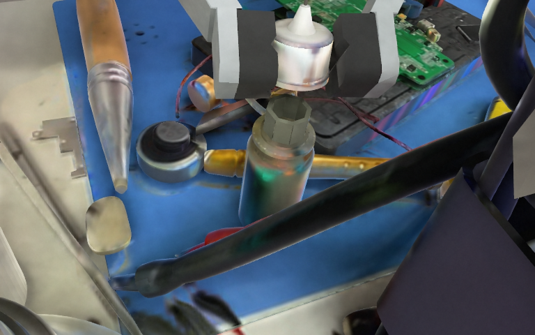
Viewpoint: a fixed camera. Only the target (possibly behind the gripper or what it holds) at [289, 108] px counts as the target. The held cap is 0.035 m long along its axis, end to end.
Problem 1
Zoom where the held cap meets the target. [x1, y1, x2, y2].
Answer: [210, 0, 390, 180]
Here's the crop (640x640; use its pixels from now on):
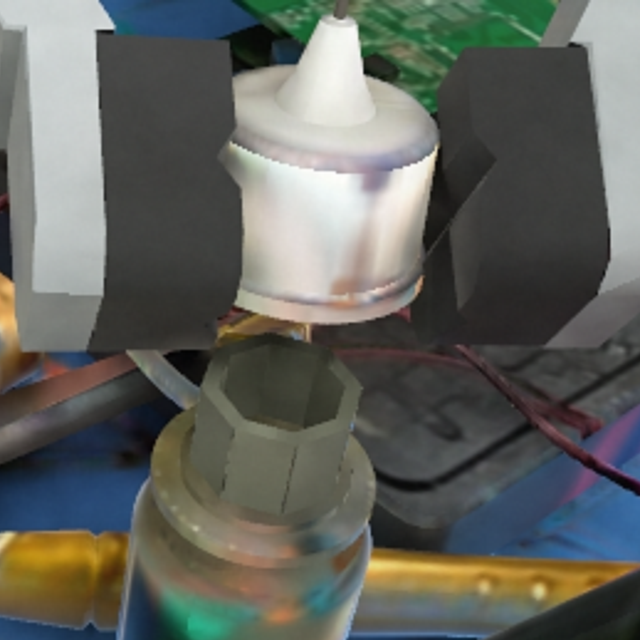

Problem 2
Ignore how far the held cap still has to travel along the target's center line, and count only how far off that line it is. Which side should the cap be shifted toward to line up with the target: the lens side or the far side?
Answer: the lens side

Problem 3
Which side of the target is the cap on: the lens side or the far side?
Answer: the far side

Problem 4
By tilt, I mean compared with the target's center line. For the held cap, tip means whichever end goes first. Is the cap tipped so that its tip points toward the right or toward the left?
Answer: Its tip points toward the right.

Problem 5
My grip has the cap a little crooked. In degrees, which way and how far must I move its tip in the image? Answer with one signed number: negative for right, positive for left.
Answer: 3°

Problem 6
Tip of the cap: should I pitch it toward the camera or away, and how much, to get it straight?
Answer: Away, 9°

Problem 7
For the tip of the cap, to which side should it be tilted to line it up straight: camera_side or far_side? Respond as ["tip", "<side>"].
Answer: ["tip", "far_side"]

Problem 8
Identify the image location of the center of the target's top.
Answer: [282, 386]

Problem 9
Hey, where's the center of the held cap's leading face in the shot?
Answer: [301, 258]

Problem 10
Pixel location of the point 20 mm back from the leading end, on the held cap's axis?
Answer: [340, 9]

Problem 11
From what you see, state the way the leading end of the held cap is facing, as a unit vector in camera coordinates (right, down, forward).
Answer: [-0.10, 0.76, 0.64]

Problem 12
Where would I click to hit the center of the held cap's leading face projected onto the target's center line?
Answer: [304, 280]

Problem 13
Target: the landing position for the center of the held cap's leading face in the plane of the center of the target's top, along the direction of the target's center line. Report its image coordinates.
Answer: [279, 365]
